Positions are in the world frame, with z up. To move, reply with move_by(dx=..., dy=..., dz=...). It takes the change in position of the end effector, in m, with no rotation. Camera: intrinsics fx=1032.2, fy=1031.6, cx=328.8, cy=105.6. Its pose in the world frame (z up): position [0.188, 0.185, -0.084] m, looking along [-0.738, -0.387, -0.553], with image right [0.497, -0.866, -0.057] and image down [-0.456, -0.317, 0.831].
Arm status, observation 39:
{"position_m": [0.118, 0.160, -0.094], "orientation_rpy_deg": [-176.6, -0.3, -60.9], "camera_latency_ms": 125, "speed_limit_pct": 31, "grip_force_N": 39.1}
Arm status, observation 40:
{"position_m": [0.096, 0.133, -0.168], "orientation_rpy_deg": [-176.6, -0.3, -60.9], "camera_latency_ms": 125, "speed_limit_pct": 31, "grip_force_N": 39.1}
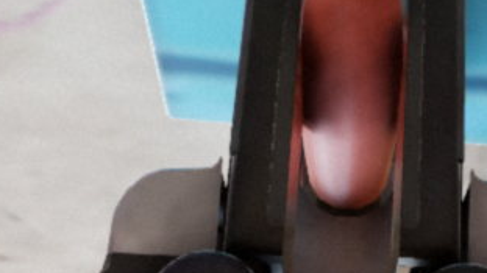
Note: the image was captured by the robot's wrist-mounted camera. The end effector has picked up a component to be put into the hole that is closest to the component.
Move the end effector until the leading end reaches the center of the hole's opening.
move_by(dx=-0.002, dy=-0.001, dz=-0.002)
